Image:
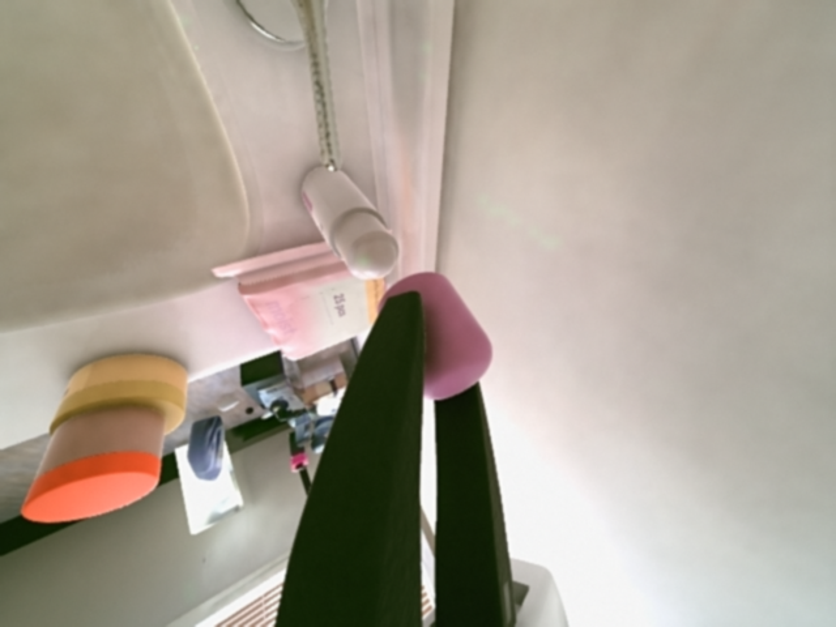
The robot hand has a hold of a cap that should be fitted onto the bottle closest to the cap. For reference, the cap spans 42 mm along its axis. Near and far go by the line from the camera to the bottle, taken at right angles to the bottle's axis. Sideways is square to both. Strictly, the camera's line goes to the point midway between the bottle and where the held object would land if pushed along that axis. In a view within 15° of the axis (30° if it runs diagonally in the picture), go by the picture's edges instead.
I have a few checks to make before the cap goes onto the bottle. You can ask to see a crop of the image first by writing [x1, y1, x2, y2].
[320, 230, 470, 380]
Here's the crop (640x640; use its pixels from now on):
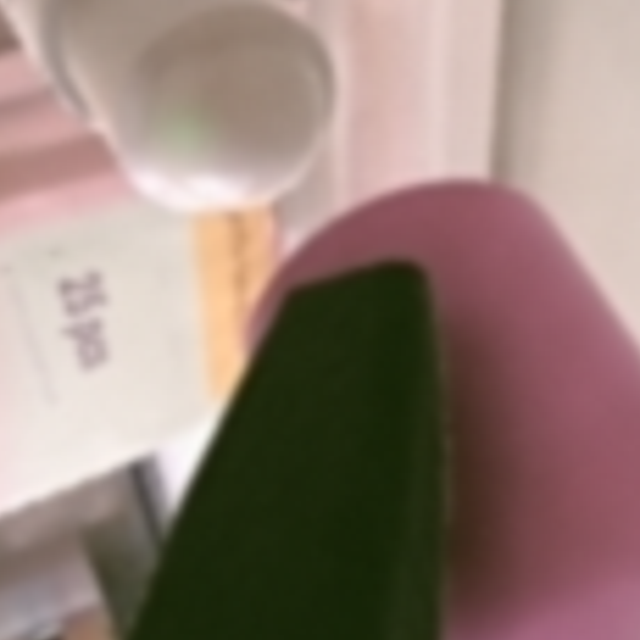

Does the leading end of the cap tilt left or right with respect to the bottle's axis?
Right

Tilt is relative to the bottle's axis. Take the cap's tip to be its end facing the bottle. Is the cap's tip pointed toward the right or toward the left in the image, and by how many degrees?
Toward the right, 6.6°

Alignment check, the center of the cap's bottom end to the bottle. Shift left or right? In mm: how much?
Left, 3 mm

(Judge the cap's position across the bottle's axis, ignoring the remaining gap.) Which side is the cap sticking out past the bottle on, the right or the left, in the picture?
right

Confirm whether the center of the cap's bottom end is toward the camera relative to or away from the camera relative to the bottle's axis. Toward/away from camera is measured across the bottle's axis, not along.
Away
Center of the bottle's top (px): (264, 162)
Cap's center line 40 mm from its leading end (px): (581, 636)
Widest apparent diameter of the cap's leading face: 345 px
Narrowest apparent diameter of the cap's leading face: 221 px
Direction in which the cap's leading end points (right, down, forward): [-0.37, -0.70, 0.61]
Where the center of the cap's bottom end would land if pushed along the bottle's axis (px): (292, 159)
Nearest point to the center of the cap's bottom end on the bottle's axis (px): (378, 323)
